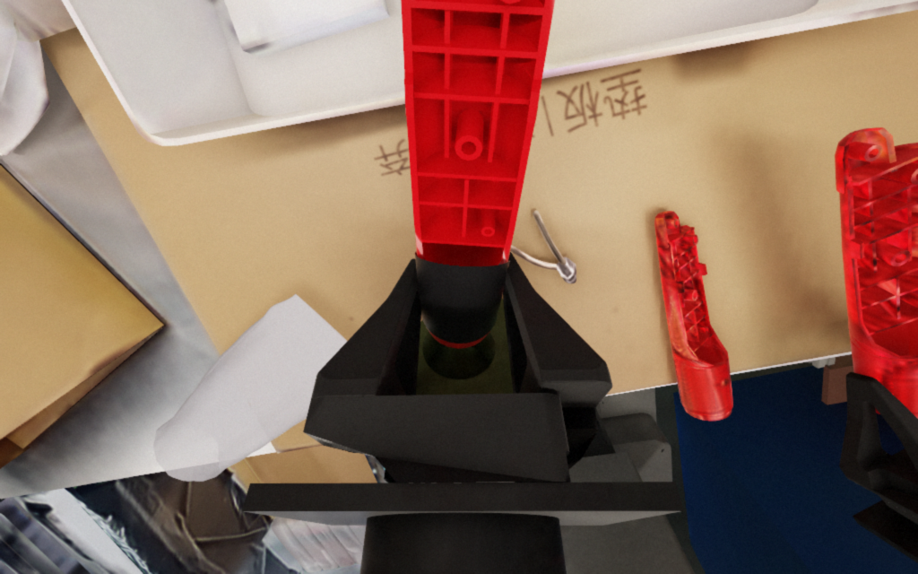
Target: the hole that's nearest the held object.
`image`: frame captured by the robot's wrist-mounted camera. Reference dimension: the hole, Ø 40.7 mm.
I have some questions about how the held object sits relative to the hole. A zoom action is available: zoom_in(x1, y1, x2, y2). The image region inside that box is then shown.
zoom_in(200, 0, 690, 490)
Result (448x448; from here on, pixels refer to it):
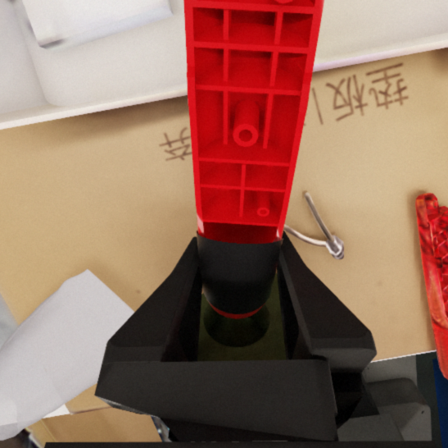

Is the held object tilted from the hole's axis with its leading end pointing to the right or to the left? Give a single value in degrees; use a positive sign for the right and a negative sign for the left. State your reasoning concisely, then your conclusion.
Leading end at (236, 292)
50 mm back along its center line: (239, 235)
If it were straight, that would be at (237, 226)
The difference has a component of 2.6 px to the right
At about 2.13 px/mm, that's 2.6 / 2.13 = 1.2 mm
Its tail end leans asin(1.2 / 50) = 1° that way, so its leading end points to the left
Answer: -1

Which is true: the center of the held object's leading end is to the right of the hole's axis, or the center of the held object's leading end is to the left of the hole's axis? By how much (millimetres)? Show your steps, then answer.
Leading end at (236, 292), hole at (236, 317)
Gap along the axis ≈ 16.6 mm
Pushed straight in, it lands at (236, 308)
Its miss has a component of 0.5 px to the left
Scale that way ≈ 1.62 px/mm
Offset = 0.5 / 1.62 = 0.3 mm
Answer: 0.3 mm left

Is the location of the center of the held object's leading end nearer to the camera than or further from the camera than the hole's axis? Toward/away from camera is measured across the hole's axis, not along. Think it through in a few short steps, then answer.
Leading end at (236, 292), hole at (236, 317)
Gap along the axis ≈ 16.6 mm
Pushed straight in, it lands at (236, 308)
Its miss has a component of 8.7 px further from the camera
Scale that way ≈ 1.35 px/mm
Offset = 8.7 / 1.35 = 6.4 mm
Answer: Further

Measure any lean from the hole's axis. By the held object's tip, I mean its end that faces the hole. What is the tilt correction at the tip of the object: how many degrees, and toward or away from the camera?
7° toward the camera

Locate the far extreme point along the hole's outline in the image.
(237, 290)

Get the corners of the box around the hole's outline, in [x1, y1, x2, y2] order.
[203, 290, 269, 347]

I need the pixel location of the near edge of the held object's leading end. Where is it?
(236, 319)

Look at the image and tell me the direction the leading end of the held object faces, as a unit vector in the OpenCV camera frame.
[-0.03, 0.59, 0.80]
